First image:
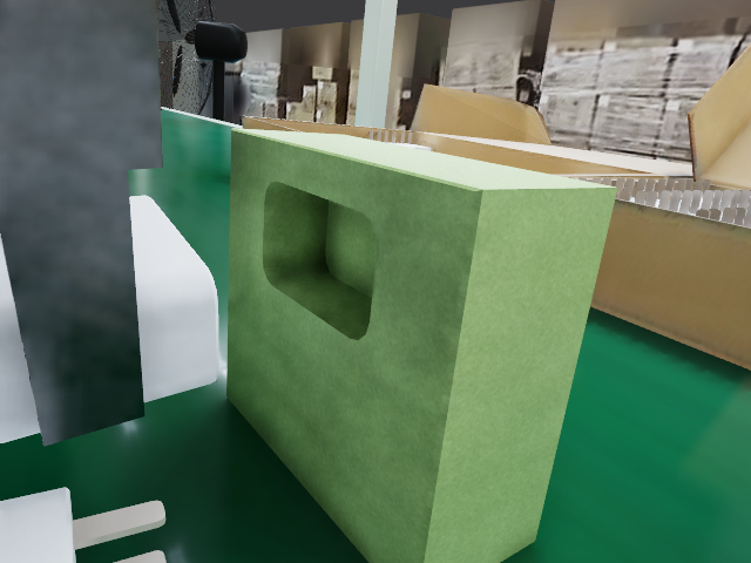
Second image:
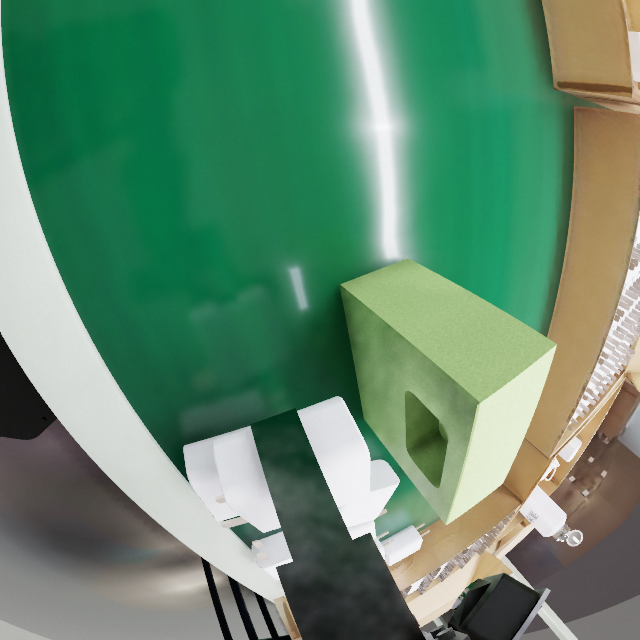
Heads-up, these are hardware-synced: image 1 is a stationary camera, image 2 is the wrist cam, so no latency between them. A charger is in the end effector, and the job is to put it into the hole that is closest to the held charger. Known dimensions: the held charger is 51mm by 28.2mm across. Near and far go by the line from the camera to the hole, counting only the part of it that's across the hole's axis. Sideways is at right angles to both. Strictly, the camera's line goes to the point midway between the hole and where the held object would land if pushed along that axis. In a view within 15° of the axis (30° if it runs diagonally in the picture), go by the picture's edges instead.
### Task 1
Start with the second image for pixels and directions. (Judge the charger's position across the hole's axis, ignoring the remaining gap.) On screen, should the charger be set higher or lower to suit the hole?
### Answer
lower
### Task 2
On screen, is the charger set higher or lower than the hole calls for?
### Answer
higher
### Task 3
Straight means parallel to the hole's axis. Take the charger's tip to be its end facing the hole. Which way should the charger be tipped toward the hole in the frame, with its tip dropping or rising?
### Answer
rising
